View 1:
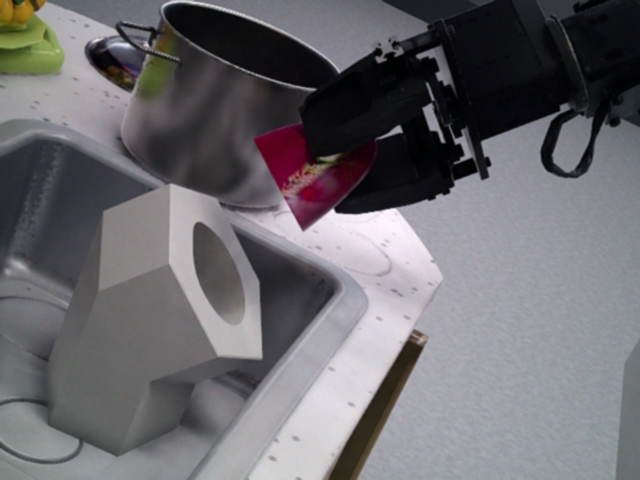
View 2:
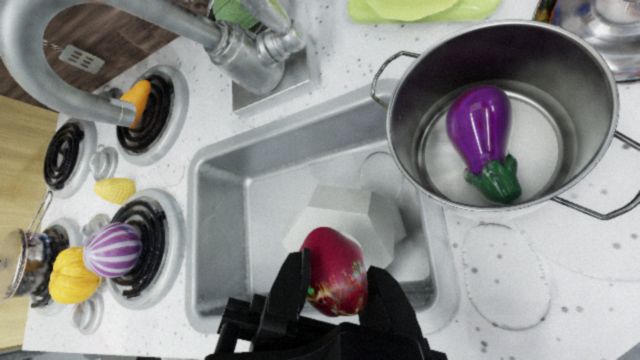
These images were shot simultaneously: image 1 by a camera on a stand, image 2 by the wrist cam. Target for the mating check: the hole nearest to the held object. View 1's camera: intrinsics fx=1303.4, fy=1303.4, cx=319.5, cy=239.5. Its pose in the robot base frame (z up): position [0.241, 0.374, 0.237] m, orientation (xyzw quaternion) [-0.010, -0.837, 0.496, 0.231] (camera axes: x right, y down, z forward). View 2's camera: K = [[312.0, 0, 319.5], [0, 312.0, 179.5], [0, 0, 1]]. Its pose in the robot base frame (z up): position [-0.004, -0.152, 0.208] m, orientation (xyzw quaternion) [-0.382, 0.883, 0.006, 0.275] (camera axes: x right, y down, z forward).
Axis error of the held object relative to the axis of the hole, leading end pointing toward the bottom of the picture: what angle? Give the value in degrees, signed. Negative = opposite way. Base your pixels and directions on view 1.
7
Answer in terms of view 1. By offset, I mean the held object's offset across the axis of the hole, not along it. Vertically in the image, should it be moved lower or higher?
Lower
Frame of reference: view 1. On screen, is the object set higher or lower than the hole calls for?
higher
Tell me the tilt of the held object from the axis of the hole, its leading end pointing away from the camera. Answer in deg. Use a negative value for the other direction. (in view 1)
-18
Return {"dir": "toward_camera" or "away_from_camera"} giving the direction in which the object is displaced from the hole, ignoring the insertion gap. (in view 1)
{"dir": "away_from_camera"}
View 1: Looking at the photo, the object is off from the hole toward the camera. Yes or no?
No
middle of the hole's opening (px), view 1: [218, 273]
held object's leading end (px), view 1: [278, 185]
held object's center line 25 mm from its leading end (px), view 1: [332, 156]
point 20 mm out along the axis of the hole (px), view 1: [261, 256]
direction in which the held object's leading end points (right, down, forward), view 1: [-0.88, 0.47, 0.00]
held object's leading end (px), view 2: [329, 258]
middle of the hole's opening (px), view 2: [335, 251]
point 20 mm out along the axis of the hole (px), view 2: [329, 271]
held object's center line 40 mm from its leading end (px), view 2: [335, 303]
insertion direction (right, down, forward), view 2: [0.23, -0.47, 0.85]
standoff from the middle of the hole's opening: 35 mm
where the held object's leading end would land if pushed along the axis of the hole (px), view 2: [339, 224]
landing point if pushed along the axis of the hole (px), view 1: [204, 215]
